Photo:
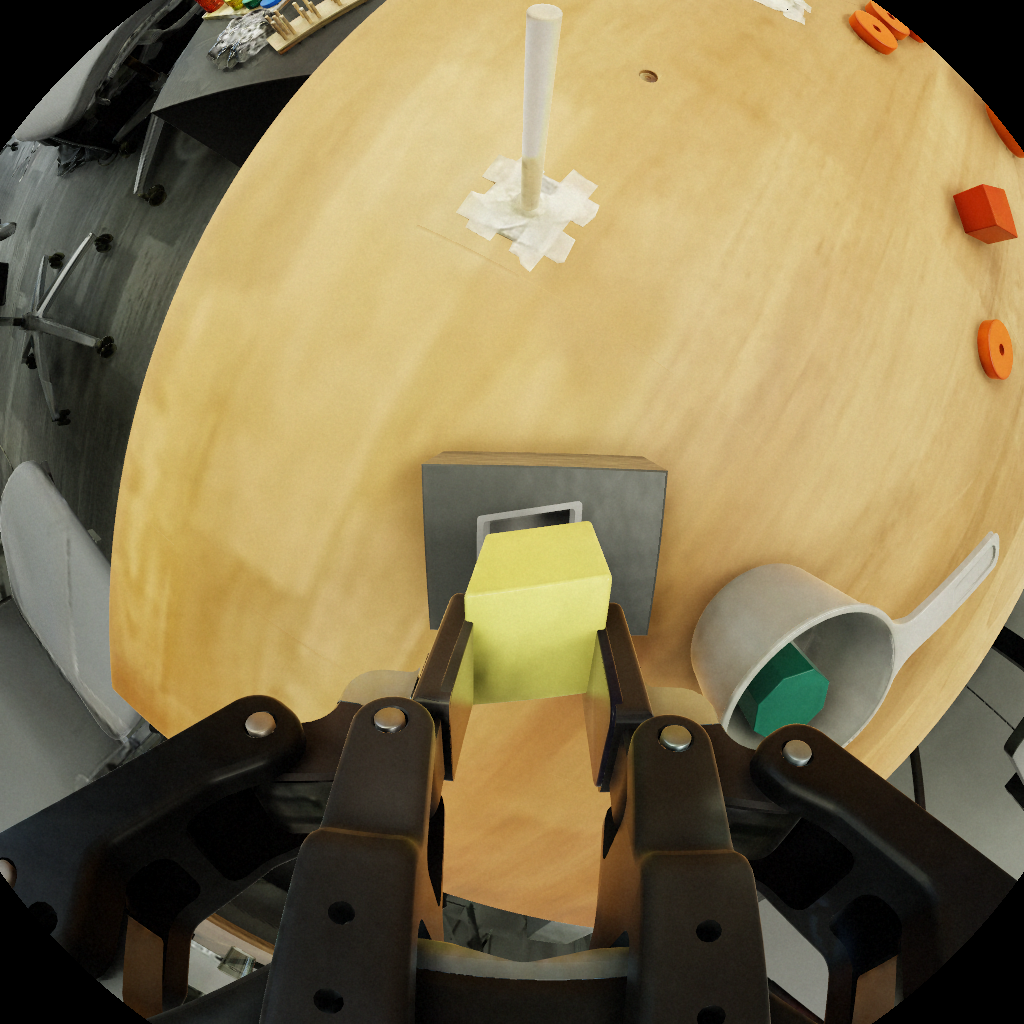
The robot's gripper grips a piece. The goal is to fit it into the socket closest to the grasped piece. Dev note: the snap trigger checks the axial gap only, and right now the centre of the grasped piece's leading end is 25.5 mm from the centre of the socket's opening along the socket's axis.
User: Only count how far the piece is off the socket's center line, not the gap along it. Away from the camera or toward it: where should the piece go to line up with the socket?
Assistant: Away from it
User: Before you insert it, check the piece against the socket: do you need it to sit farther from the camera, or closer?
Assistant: Farther
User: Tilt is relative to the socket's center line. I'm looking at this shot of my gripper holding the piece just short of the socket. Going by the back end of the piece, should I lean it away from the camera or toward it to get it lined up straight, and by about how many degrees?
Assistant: Toward the camera, 3°
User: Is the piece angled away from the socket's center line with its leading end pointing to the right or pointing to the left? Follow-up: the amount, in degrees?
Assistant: 0°
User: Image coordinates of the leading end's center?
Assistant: [536, 575]
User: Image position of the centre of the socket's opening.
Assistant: [527, 558]
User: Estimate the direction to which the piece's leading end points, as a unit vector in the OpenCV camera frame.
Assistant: [0.06, -0.30, 0.95]
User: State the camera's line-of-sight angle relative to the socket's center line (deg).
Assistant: 21
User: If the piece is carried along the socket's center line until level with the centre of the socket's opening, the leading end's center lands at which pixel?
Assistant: [536, 544]
